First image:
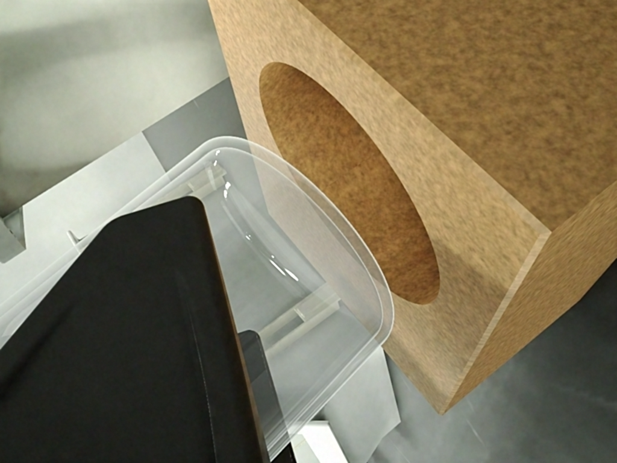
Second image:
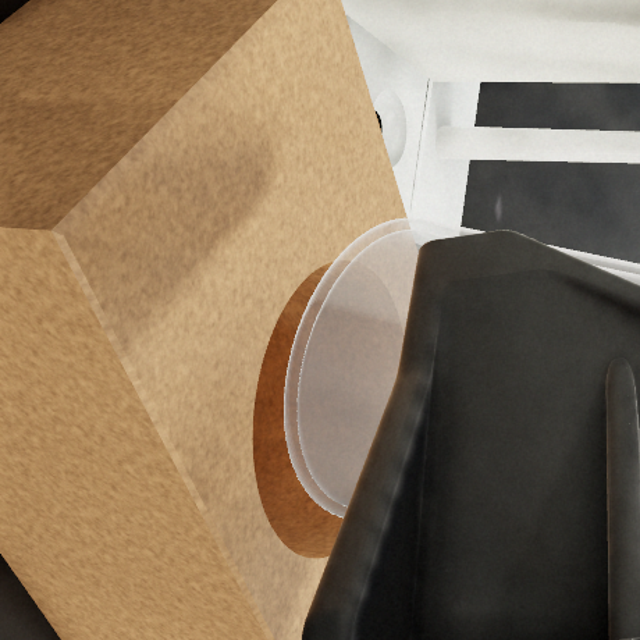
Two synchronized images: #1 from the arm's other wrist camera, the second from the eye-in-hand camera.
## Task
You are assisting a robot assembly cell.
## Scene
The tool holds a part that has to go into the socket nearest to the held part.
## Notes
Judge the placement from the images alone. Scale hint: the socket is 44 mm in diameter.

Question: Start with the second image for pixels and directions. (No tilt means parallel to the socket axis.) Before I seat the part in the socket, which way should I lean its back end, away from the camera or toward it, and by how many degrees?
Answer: Away from the camera, by 4 degrees.
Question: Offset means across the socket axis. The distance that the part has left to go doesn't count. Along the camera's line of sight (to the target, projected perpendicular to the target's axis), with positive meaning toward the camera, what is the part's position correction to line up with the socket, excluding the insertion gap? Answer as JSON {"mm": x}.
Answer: {"mm": -5.1}
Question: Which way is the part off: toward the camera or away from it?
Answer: Toward the camera, 5.1 mm.
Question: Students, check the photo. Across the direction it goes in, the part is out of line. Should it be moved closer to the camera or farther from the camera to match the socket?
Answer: Farther
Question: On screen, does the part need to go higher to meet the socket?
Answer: No
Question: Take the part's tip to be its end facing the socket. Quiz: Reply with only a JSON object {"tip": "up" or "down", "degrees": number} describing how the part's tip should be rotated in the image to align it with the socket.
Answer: {"tip": "down", "degrees": 8}
